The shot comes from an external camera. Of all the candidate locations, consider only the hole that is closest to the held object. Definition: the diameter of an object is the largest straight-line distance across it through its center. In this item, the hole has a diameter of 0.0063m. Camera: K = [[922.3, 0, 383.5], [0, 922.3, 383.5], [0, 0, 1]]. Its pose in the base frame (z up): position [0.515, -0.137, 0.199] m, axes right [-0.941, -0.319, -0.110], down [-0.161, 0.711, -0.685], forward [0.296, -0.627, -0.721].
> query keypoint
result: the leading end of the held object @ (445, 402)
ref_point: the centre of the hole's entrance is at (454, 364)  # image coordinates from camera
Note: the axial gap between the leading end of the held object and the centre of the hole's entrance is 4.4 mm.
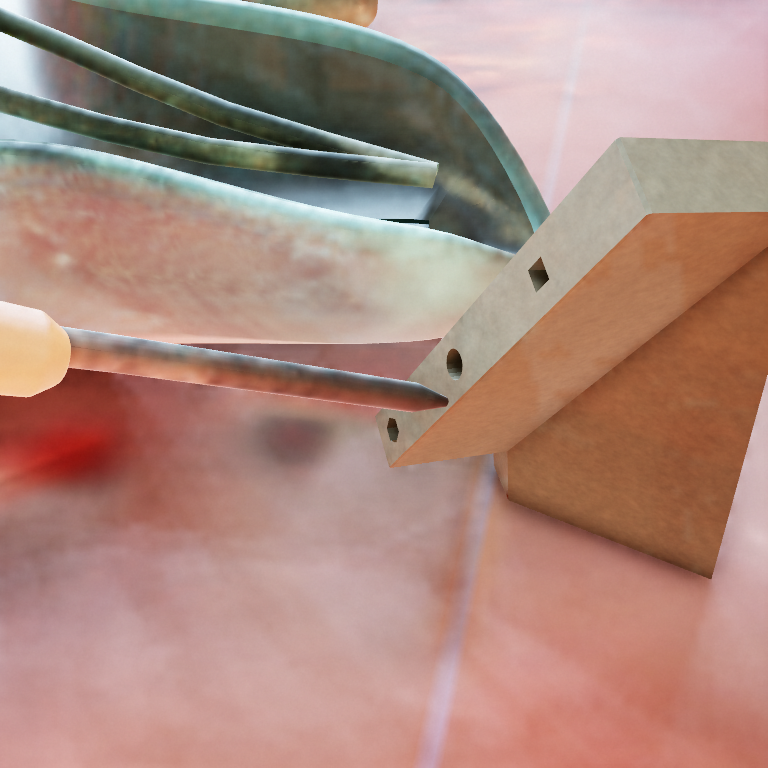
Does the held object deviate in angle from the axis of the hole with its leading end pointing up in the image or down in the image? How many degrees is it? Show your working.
Leading end at (445, 402)
50 mm back along its center line: (214, 365)
If it were straight, that would be at (188, 430)
The difference has a component of 61.4 px up in the image
At about 6.09 px/mm, that's 61.4 / 6.09 = 10.1 mm
Its rear end leans asin(10.1 / 50) = 12° that way, so its leading end points down in the image
Answer: down, 12°
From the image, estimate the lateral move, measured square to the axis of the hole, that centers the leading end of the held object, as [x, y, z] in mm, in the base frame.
[3.7, -5.9, 3.1]
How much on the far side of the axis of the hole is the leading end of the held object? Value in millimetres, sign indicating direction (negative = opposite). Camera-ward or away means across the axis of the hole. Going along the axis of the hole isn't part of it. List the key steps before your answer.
Leading end at (445, 402), hole at (454, 364)
Gap along the axis ≈ 4.4 mm
Pushed straight in, it lands at (465, 399)
Its miss has a component of 7.0 px closer to the camera
Scale that way ≈ 2.55 px/mm
Offset = 7.0 / 2.55 = 2.7 mm
Answer: -2.7
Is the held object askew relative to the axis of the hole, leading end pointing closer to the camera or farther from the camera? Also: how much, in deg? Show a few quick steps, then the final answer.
If it were straight, the held object would be seen about 61° from end-on
It's seen about 48° from end-on
Its rear end leans 61 - 48 = 13° closer to the camera, so its leading end points farther from the camera
Answer: farther, 13°
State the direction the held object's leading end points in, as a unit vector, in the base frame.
[-0.57, -0.55, -0.62]
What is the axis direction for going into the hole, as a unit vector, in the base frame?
[-0.71, -0.62, -0.34]
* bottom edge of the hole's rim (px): (456, 380)
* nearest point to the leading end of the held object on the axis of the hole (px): (434, 366)
